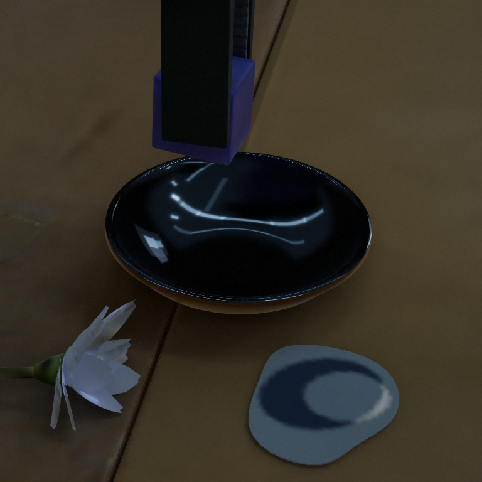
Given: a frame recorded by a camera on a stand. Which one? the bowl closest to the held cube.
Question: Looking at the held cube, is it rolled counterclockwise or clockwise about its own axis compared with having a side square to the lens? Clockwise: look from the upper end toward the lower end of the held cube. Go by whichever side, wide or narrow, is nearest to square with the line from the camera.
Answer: clockwise

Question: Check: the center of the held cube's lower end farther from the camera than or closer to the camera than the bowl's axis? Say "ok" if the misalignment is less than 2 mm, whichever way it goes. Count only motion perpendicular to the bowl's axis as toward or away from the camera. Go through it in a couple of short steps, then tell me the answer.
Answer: Lower end at [203, 139], bowl at [238, 220]
Gap along the axis ≈ 29.4 mm
Pushed straight in, it lands at [200, 206]
Its miss has a component of 11.9 px farther from the camera
Scale that way ≈ 1.48 px/mm
Offset = 11.9 / 1.48 = 8.0 mm
So: farther
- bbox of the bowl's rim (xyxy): [113, 154, 363, 295]
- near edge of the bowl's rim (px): [236, 296]
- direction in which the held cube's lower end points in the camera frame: [-0.05, 0.82, 0.56]
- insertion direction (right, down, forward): [-0.05, 0.82, 0.57]
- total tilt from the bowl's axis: 1 degree
